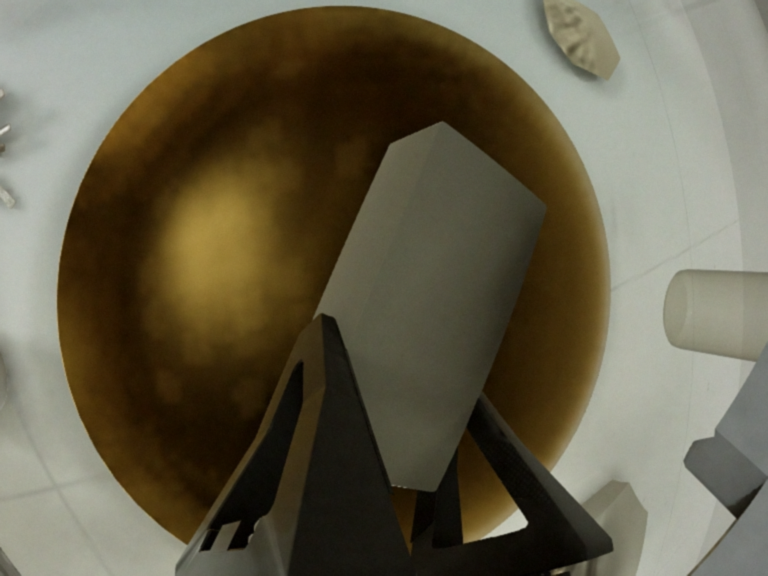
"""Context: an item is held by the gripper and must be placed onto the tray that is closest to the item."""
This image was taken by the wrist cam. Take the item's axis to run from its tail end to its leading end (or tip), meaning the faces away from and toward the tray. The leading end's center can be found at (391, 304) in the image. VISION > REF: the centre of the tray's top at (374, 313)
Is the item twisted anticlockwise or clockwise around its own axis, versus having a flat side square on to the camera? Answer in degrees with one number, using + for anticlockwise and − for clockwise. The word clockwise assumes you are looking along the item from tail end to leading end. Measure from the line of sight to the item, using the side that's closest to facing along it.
-11
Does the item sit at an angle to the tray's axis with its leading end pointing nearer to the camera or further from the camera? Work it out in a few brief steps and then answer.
Leading end at (391, 304)
30 mm back along its center line: (444, 316)
If it were straight, that would be at (435, 314)
The difference has a component of 9.8 px further from the camera
At about 2.94 px/mm, that's 9.8 / 2.94 = 3.3 mm
Its tail end leans asin(3.3 / 30) = 6° that way, so its leading end points nearer to the camera
Answer: Nearer
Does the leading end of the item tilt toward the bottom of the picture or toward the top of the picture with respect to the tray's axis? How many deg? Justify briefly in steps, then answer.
Leading end at (391, 304)
30 mm back along its center line: (444, 316)
If it were straight, that would be at (435, 314)
The difference has a component of 0.0 px toward the top of the picture
At about 3.49 px/mm, that's 0.0 / 3.49 = 0.0 mm
Its tail end leans asin(0.0 / 30) = 0° that way
Answer: 0 degrees
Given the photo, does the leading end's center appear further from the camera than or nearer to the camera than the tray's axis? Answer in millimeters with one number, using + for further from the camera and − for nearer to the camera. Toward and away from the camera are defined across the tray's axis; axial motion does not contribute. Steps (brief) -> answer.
Leading end at (391, 304), tray at (374, 313)
Gap along the axis ≈ 16.1 mm
Pushed straight on, it lands at (374, 300)
Its miss has a component of 3.6 px nearer to the camera
Scale that way ≈ 2.36 px/mm
Offset = 3.6 / 2.36 = 1.5 mm
Answer: -1.5
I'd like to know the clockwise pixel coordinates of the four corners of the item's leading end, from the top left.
(392, 137), (490, 211), (390, 454), (264, 422)
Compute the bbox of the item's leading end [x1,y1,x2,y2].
[264, 137, 490, 454]
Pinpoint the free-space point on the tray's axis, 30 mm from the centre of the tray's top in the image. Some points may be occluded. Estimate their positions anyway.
(409, 324)
